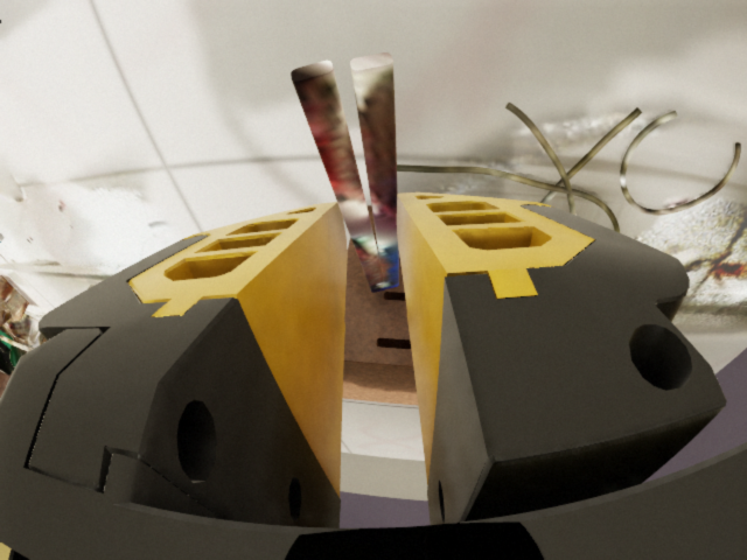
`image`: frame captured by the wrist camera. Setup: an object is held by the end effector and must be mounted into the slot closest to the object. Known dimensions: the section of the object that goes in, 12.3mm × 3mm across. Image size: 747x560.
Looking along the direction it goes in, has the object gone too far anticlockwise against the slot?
Yes

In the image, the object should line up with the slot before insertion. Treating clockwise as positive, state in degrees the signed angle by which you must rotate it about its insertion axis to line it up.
+18.6°

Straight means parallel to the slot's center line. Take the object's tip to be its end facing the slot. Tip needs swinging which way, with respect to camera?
Toward the camera.

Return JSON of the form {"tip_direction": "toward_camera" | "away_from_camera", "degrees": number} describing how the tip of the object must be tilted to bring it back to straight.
{"tip_direction": "toward_camera", "degrees": 19.3}

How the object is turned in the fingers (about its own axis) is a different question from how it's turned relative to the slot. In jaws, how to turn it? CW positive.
+9.5°

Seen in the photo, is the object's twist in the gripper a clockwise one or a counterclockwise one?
It's a counterclockwise twist.

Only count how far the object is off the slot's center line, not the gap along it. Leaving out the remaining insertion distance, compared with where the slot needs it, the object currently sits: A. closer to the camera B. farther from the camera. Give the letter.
B

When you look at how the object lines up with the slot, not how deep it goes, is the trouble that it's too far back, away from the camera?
Yes

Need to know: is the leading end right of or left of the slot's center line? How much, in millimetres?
Left, 5.6 mm
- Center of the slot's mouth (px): (400, 296)
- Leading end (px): (384, 286)
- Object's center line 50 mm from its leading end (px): (373, 229)
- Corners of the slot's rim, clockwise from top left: (384, 291), (417, 293), (416, 301), (383, 299)
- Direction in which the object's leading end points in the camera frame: [0.08, 0.31, 0.95]
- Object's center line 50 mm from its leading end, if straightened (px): (371, 182)
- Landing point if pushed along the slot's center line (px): (385, 293)
